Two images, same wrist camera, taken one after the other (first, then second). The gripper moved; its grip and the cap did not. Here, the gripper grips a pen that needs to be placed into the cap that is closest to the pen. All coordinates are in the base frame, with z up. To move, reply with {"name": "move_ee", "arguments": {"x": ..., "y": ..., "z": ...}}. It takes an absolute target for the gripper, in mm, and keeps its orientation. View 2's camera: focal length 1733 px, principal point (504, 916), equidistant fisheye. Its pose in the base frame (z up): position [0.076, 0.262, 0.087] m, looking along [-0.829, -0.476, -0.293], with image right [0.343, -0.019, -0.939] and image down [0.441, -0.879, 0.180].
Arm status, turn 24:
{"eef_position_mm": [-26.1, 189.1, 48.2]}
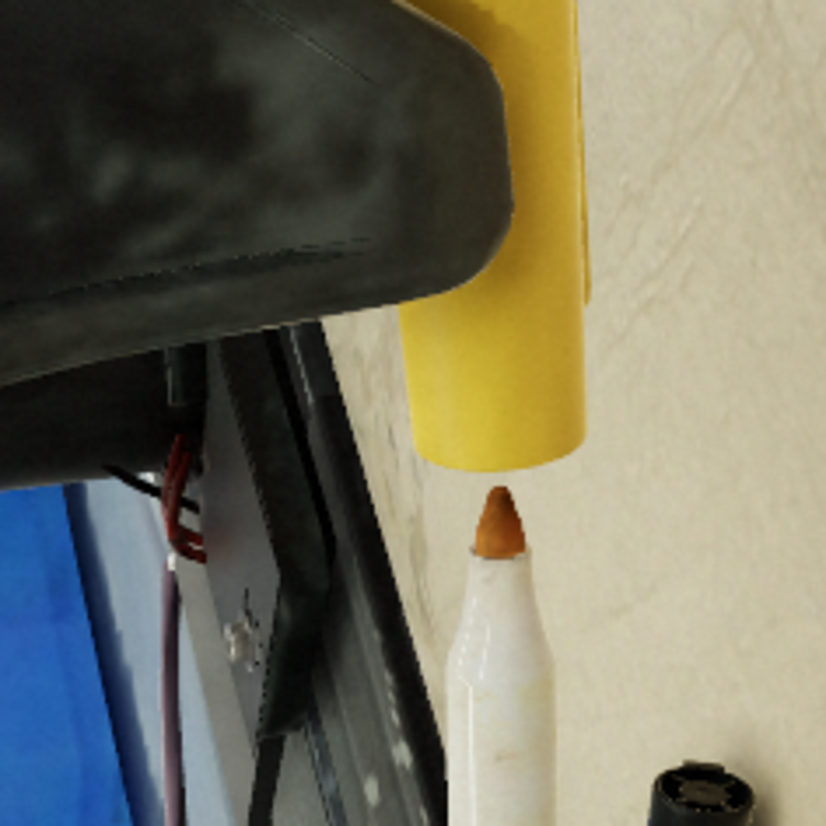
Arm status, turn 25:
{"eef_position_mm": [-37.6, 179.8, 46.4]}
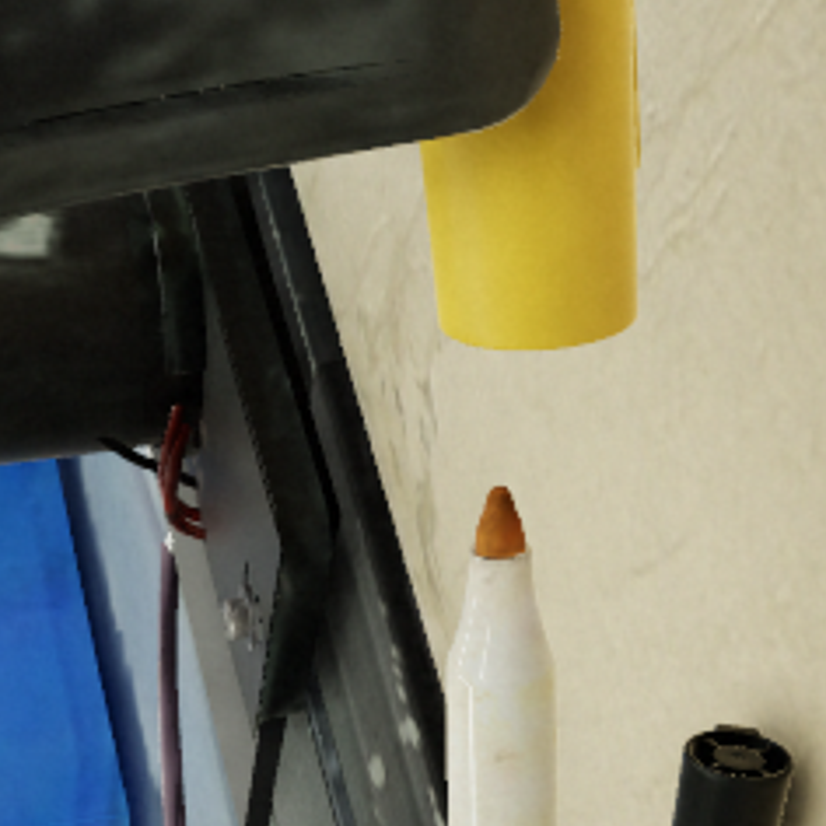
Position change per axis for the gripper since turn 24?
[-11.5, -9.3, -1.8]
